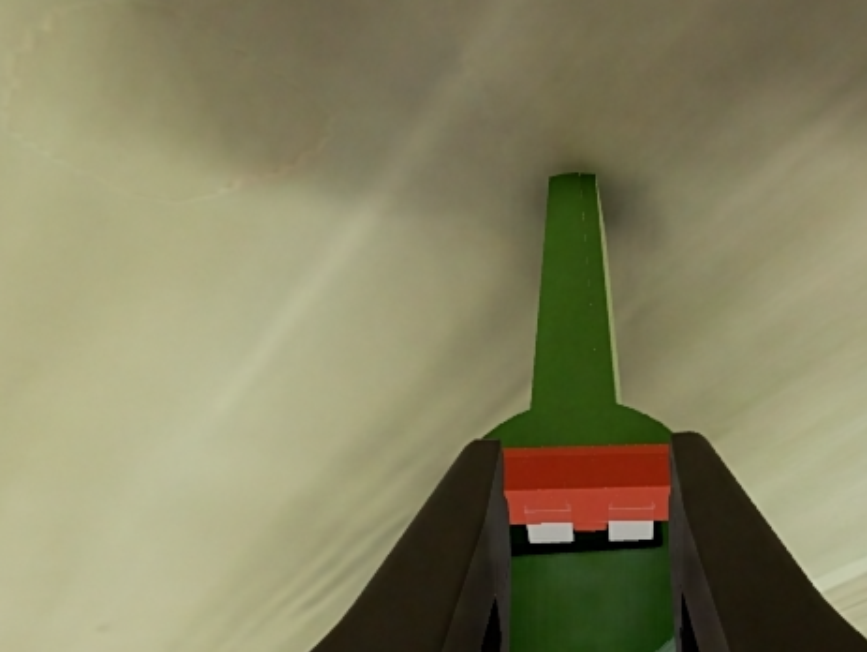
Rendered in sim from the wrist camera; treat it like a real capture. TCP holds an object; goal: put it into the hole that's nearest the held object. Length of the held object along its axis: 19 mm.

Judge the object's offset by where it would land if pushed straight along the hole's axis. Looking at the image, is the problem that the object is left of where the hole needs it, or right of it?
It's right of it.

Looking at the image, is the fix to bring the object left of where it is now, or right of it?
The fix is to bring it left.

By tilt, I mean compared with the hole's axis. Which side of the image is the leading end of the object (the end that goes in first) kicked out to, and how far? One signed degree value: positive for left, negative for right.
5°

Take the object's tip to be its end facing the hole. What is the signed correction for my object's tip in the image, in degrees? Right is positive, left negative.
5°

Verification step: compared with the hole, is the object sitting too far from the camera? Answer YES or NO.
NO

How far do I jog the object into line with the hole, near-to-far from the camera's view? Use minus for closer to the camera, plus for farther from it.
+2.3 mm
